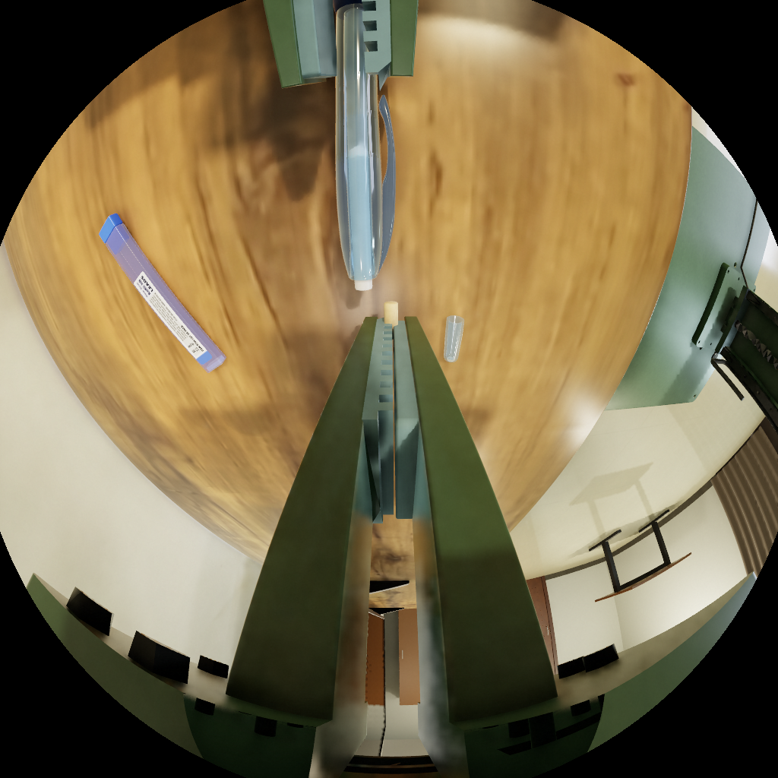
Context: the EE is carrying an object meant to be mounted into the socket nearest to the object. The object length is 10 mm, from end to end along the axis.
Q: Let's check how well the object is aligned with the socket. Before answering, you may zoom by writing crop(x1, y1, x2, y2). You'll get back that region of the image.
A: crop(340, 230, 470, 360)
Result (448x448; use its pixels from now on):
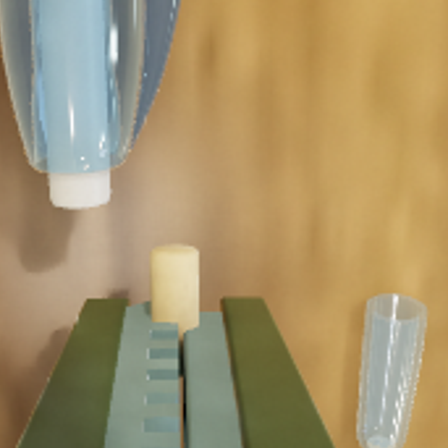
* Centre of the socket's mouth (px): (80, 199)
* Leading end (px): (174, 248)
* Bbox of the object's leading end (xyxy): [149, 244, 198, 253]
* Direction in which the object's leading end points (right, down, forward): [-0.02, -0.87, -0.48]
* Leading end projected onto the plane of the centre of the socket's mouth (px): (173, 195)
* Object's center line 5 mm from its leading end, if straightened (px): (175, 310)

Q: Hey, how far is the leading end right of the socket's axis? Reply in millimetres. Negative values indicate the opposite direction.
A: 6.6

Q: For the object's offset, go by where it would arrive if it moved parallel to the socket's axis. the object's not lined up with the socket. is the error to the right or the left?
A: to the right

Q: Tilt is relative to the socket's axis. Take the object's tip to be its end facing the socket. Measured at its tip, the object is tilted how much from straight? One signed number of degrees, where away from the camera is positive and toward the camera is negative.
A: +8°
